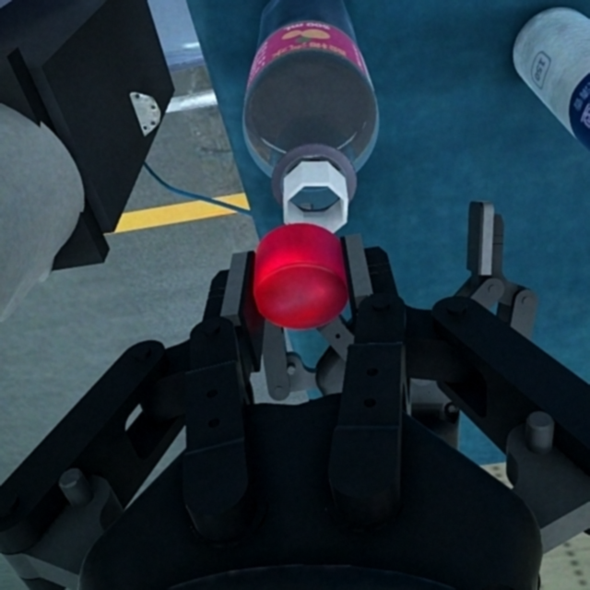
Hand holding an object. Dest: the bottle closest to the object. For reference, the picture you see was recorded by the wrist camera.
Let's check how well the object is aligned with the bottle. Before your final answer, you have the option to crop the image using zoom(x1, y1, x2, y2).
zoom(200, 110, 390, 300)
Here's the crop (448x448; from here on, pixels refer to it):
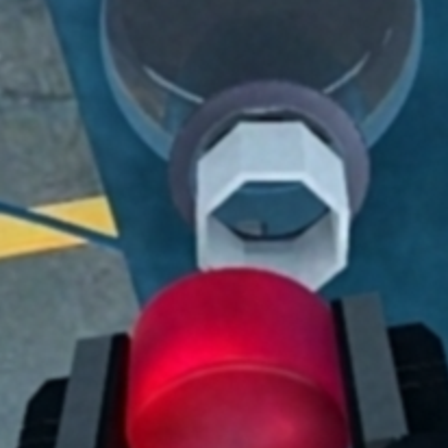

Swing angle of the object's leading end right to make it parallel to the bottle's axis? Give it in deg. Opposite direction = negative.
0

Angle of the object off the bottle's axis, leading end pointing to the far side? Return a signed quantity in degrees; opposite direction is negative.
-4

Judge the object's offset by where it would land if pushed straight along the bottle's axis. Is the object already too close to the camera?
No

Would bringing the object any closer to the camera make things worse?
No
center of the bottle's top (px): (272, 239)
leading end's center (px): (236, 353)
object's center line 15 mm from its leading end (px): (238, 425)
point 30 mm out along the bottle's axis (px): (278, 355)
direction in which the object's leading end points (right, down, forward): [-0.01, -0.68, 0.73]
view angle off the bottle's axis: 31 degrees
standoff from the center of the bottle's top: 23.1 mm
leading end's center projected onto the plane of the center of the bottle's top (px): (235, 265)
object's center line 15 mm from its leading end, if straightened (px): (237, 419)
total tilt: 4 degrees
